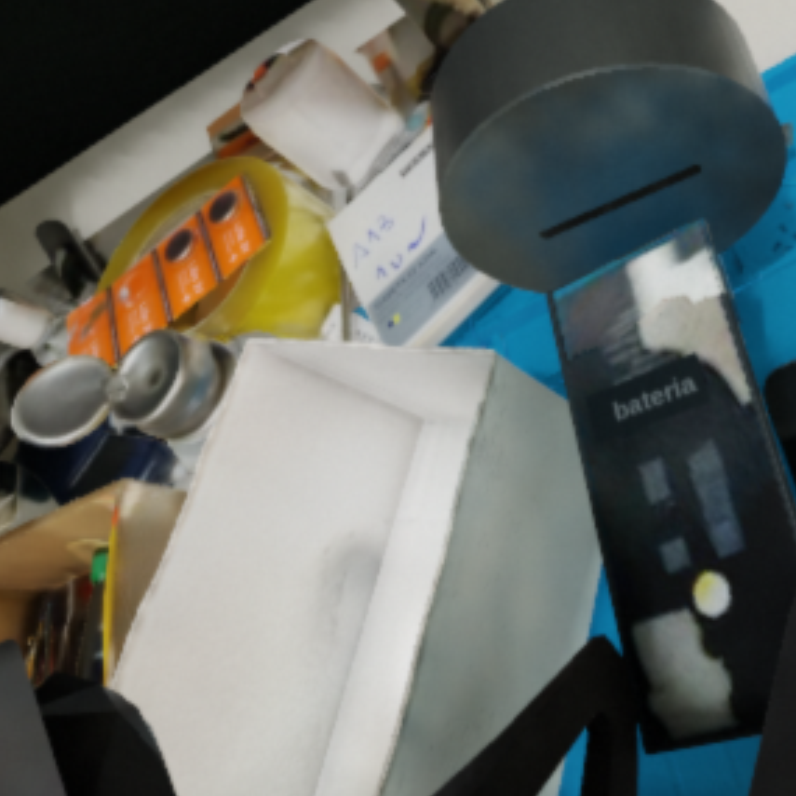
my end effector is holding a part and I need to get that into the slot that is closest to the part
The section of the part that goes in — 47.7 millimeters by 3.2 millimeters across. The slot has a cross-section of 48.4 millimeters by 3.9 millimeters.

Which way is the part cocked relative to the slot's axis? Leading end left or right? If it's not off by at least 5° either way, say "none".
none
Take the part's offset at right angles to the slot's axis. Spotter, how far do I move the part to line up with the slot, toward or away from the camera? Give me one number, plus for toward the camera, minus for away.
-4.4 mm
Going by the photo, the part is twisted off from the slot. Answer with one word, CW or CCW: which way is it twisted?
CCW
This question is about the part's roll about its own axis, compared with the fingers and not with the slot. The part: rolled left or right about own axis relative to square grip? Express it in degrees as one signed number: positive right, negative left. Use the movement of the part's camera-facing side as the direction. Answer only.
-0.5
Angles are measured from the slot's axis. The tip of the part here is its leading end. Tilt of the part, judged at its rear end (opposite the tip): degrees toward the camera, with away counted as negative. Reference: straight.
-8.4°
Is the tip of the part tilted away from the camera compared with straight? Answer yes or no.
no
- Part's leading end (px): (621, 256)
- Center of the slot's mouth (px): (618, 203)
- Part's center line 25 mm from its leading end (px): (645, 347)
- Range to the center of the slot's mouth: 20.4 cm
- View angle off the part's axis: 64.8°
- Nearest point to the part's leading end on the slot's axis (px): (633, 263)
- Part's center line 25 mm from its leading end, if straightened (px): (641, 342)
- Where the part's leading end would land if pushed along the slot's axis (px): (607, 195)
